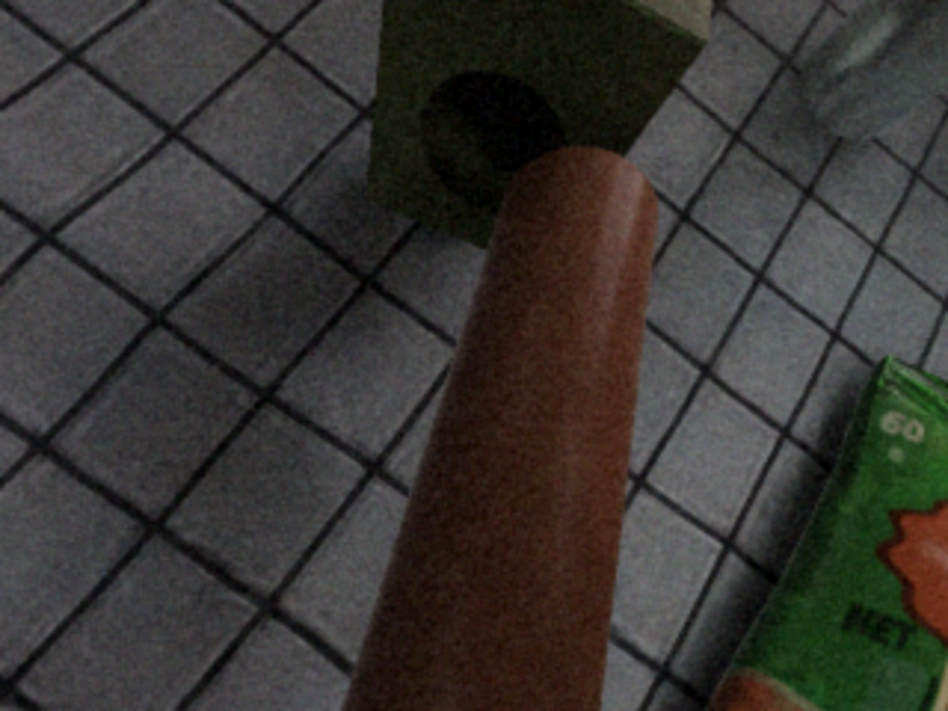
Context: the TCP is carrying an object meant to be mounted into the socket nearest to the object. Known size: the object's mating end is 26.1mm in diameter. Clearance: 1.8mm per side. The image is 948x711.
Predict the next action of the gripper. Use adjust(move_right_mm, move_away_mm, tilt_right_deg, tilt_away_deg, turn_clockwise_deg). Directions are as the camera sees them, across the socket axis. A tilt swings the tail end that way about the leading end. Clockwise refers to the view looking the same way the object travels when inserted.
adjust(-18.4, 6.3, 0, 0, 0)
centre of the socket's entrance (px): (492, 151)
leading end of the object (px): (578, 212)
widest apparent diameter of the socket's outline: 157 px
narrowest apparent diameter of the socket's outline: 130 px
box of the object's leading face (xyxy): [504, 142, 658, 265]
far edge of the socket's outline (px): (481, 207)
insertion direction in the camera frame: [0.25, -0.88, 0.41]
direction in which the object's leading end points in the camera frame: [0.24, -0.88, 0.41]
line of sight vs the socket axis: 39.4°
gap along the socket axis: 15.5 mm
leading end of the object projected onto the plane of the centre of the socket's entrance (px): (592, 152)
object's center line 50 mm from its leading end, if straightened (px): (513, 497)
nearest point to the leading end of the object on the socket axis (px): (471, 207)
